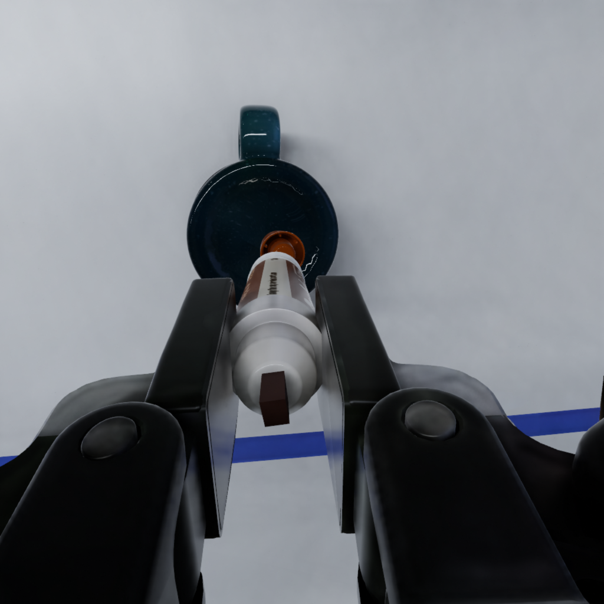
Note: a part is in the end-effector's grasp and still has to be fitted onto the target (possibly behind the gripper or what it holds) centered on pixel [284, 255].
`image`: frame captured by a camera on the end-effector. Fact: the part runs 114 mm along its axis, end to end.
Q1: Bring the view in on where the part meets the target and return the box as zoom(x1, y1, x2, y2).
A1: zoom(230, 220, 330, 320)
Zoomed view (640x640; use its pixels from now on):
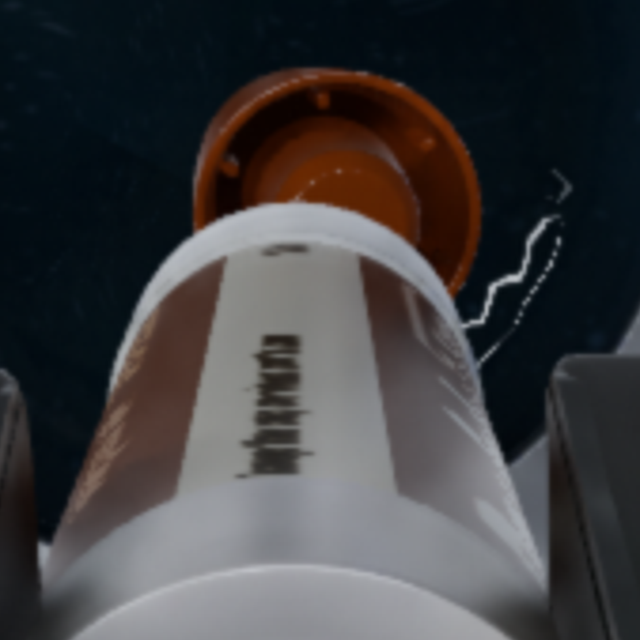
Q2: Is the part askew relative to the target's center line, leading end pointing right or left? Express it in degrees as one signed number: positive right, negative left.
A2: +5.6
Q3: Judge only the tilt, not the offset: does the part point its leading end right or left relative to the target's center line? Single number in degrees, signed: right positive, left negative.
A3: +5.6
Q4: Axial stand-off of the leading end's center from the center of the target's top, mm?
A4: Can't tell exactly when looking along the axis: about 9 to 30 mm. A side view would help.
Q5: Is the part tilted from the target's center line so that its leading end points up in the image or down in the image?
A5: down
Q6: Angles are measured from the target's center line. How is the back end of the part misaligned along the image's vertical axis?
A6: Tilted up
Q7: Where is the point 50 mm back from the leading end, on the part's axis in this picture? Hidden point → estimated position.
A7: (295, 559)
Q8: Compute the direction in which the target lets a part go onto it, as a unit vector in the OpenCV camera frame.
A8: [-0.15, -0.21, 0.97]
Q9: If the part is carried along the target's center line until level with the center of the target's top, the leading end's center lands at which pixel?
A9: (253, 298)
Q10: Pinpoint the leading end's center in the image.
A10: (296, 371)
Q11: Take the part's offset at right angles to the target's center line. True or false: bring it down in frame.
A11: False
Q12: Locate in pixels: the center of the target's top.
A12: (348, 226)
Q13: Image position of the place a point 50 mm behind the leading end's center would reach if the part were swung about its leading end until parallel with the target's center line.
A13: (425, 590)
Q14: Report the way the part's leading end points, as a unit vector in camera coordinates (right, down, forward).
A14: [-0.05, -0.19, 0.98]
